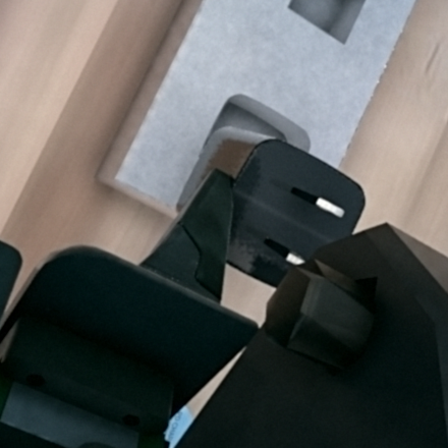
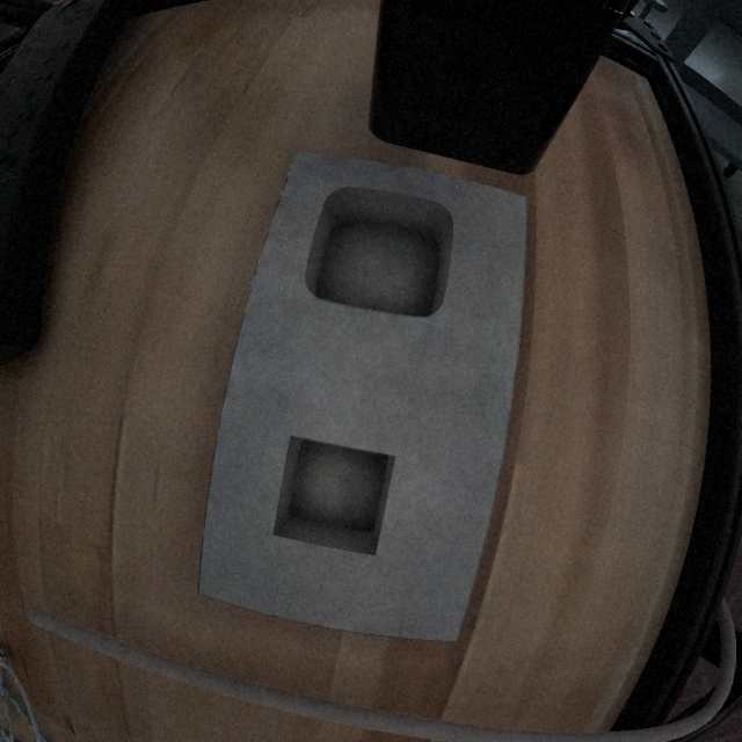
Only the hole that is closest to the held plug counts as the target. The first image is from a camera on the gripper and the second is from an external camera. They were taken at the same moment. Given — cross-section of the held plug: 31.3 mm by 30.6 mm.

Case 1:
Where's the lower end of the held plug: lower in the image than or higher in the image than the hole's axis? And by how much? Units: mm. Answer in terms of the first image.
10.8 mm lower
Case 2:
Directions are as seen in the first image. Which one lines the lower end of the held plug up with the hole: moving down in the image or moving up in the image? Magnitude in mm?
10.8 mm up
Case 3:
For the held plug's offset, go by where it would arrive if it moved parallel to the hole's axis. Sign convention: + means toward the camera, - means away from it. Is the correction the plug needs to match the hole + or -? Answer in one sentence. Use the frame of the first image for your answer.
The correction is -.
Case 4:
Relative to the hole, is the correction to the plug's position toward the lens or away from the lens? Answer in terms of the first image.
Away from the lens
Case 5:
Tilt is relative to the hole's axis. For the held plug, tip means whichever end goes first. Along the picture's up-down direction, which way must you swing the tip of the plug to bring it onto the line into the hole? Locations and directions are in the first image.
Downward
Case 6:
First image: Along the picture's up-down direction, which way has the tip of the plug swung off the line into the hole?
Upward
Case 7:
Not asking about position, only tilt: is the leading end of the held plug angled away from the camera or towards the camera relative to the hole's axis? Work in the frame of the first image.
Away
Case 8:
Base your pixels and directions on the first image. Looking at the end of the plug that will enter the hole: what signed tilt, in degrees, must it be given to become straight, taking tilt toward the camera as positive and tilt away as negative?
5°
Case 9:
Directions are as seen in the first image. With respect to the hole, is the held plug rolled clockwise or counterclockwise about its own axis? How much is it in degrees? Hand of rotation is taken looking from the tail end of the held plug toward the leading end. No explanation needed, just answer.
0°
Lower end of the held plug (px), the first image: (241, 193)
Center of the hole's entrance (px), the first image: (254, 157)
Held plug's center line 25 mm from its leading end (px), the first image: (271, 210)
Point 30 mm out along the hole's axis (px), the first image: (295, 155)
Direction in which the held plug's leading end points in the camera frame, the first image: [-0.25, -0.19, 0.95]
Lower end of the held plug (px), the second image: (455, 114)
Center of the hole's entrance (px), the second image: (382, 245)
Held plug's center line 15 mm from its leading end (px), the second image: (475, 49)
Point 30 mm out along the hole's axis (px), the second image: (391, 167)
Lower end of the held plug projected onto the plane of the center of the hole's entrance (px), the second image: (430, 198)
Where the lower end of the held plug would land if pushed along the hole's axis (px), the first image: (205, 190)
